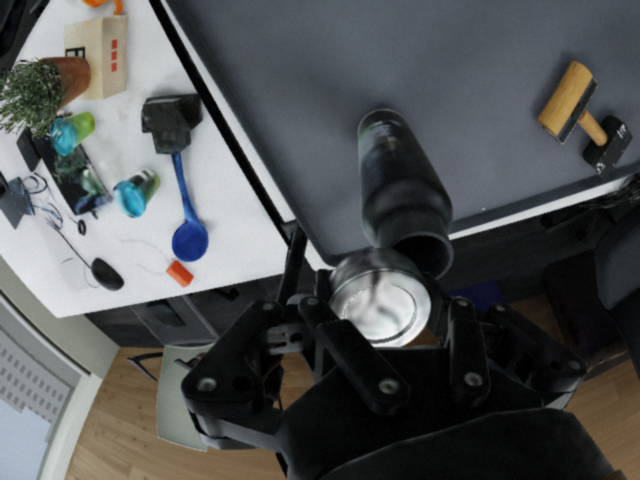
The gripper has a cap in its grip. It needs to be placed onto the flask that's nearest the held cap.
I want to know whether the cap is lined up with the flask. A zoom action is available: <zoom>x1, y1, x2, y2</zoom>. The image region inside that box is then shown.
<zoom>260, 140, 560, 440</zoom>
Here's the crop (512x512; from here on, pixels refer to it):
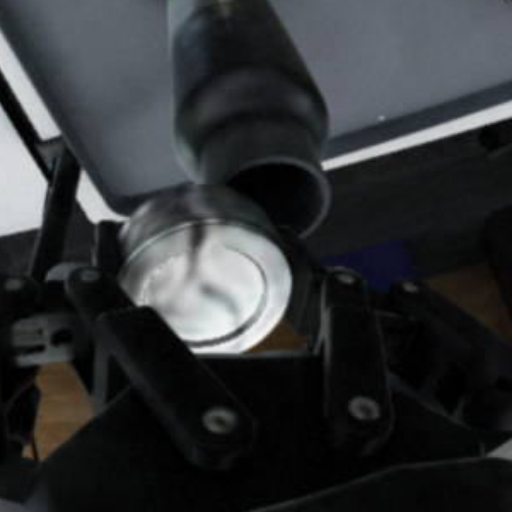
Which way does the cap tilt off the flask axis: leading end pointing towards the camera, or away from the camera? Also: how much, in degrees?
away, 15 degrees
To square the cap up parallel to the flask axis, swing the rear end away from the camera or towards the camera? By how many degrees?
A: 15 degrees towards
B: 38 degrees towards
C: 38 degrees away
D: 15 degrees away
D
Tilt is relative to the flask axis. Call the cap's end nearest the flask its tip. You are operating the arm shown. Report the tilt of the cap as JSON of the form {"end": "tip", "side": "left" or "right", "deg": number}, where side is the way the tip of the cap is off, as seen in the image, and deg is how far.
{"end": "tip", "side": "left", "deg": 8}
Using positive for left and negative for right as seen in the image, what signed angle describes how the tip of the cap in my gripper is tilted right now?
8°
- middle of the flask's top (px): (269, 207)
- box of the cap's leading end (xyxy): [112, 182, 275, 321]
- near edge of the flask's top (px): (265, 156)
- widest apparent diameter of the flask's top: 128 px
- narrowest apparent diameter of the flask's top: 93 px
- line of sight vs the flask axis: 45 degrees
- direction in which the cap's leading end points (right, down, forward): [0.03, -0.39, 0.92]
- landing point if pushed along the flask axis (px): (193, 212)
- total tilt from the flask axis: 17 degrees
